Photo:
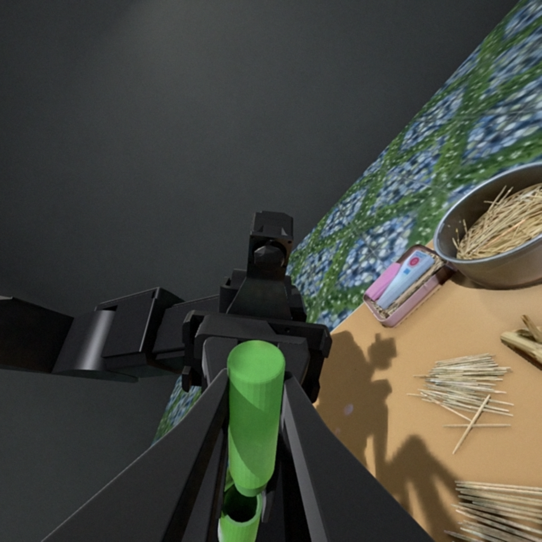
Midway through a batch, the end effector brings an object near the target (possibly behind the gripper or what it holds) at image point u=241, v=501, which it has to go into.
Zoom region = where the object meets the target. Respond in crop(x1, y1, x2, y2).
crop(150, 322, 370, 542)
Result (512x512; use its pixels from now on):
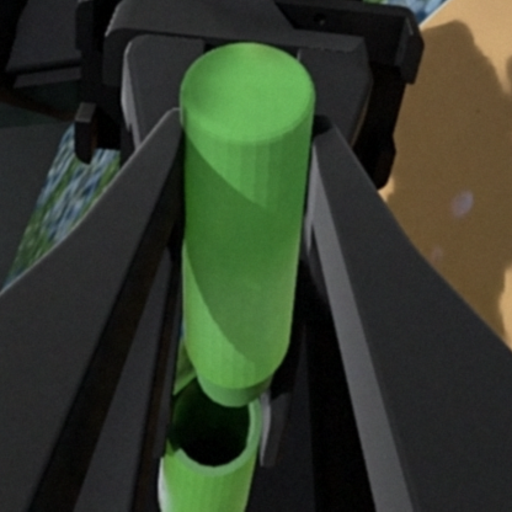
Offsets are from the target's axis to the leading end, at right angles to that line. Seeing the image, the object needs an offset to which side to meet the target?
The left
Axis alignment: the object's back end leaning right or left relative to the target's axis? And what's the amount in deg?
4 deg left
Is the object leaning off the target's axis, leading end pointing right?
Yes
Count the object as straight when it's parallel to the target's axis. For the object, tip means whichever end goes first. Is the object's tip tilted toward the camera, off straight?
No.
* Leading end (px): [235, 361]
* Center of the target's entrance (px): [214, 417]
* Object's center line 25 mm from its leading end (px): [239, 277]
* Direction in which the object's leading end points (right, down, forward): [-0.06, 0.89, 0.45]
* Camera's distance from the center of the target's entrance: 16.8 cm
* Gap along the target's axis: 18 mm
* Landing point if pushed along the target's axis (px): [226, 417]
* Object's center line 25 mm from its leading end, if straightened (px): [251, 269]
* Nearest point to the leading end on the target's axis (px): [223, 361]
